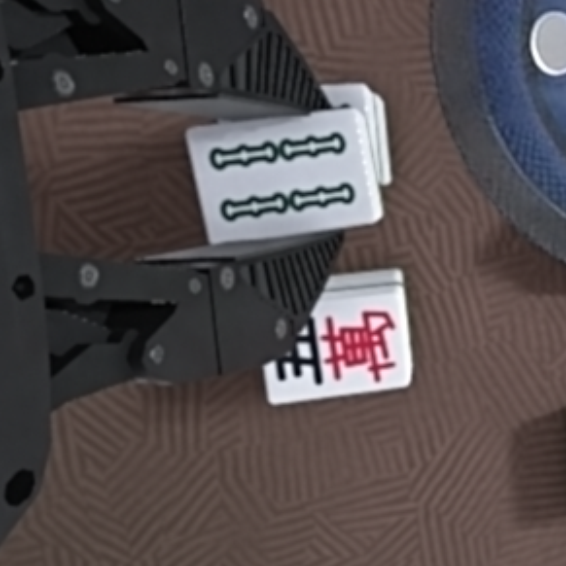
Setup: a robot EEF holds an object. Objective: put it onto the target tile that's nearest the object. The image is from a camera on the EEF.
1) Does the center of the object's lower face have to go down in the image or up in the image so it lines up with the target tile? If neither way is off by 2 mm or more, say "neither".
up

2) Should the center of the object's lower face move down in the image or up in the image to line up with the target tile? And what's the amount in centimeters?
up, 1.3 cm

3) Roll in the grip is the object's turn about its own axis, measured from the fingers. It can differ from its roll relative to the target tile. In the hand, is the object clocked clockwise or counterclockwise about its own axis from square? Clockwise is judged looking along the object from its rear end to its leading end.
counterclockwise

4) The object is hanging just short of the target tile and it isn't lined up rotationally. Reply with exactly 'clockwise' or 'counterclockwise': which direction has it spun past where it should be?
counterclockwise

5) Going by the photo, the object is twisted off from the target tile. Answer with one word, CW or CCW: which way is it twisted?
CCW
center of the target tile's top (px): [296, 138]
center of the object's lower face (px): [301, 176]
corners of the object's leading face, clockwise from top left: [213, 133], [366, 114], [385, 217], [236, 240]

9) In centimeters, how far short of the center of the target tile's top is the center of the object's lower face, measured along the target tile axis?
Can't tell exactly from nearly end-on: about 0 to 1.4 cm. A side view would settle it.
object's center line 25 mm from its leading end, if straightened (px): [283, 176]
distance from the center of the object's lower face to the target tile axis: 1.3 cm
